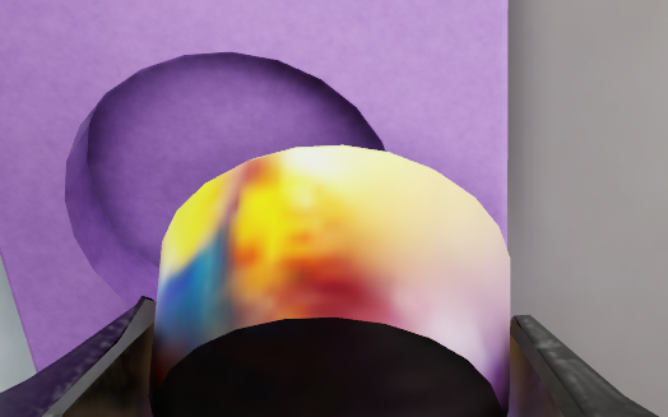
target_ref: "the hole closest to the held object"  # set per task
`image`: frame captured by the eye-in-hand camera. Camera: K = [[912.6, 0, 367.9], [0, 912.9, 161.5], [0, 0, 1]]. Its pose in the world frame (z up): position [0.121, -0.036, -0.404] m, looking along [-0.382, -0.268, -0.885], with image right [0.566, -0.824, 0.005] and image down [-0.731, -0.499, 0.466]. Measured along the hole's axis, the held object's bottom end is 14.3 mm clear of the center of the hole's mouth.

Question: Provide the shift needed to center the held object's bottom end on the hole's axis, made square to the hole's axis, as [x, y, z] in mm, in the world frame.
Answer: [-8.2, 16.8, 0.0]

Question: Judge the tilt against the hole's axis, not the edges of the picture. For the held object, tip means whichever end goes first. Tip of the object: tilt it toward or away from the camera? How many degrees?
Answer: Away, 13°

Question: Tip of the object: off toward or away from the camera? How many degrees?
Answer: Toward, 13°

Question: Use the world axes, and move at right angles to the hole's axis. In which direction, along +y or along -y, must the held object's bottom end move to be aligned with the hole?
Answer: +y

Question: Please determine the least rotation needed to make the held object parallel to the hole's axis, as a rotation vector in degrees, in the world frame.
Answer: [-7, 11, 0]

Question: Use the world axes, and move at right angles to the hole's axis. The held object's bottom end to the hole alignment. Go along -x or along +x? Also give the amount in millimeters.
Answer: -x, 8.2 mm

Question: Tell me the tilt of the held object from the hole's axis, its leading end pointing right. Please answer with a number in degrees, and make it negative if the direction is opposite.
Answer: -1

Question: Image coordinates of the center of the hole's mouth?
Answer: (232, 208)

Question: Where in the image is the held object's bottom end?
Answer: (336, 267)

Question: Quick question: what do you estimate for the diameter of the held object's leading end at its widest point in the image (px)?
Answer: 333 px

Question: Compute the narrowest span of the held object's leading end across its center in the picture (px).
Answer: 228 px

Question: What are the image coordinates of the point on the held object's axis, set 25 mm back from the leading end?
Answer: (329, 397)

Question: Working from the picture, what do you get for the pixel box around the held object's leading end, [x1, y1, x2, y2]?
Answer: [169, 139, 501, 367]

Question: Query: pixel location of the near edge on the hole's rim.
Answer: (249, 53)

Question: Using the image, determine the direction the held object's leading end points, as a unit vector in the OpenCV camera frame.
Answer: [0.01, -0.66, 0.75]

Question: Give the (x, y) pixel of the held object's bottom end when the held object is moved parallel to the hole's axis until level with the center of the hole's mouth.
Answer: (338, 221)

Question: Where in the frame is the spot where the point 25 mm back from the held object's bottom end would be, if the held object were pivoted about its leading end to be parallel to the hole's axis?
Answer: (331, 369)

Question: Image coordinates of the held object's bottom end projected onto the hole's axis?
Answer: (221, 253)
